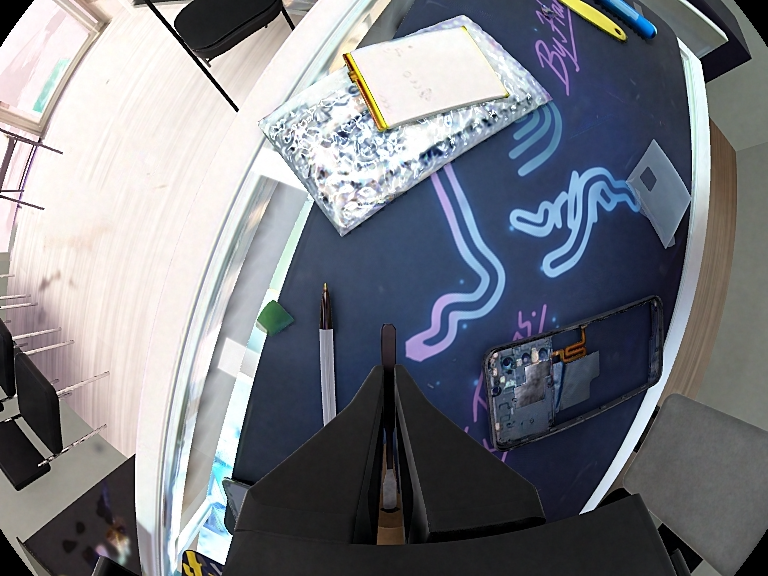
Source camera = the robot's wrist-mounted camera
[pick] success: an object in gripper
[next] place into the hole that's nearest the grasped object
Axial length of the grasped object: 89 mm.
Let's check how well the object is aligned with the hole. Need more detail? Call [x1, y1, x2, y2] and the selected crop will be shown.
[360, 450, 460, 550]
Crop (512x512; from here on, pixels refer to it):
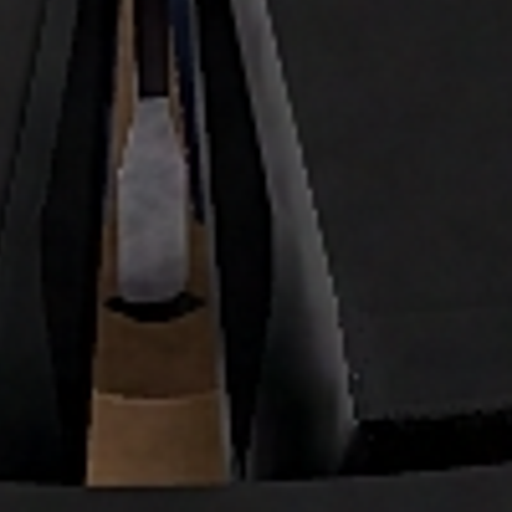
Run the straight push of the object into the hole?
Yes. It's lined up and straight, so push it straight in.
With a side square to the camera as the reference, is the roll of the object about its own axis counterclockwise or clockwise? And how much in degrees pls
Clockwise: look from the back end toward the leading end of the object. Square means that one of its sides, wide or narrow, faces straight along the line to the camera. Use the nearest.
Can't tell exactly from this view: somewhere between 11 deg clockwise and 17 deg counterclockwise. I'd look again from closer, or from another side.
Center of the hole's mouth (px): (154, 303)
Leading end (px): (153, 301)
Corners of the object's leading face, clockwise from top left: (120, 304), (184, 294), (185, 297), (121, 307)
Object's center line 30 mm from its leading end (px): (151, 50)
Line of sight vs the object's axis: 46 deg
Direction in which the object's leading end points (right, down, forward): [0.01, 1.00, 0.06]
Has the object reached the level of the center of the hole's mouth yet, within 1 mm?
Yes
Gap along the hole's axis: 0.1 mm
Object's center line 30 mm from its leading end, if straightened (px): (154, 48)
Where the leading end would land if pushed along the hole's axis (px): (153, 301)
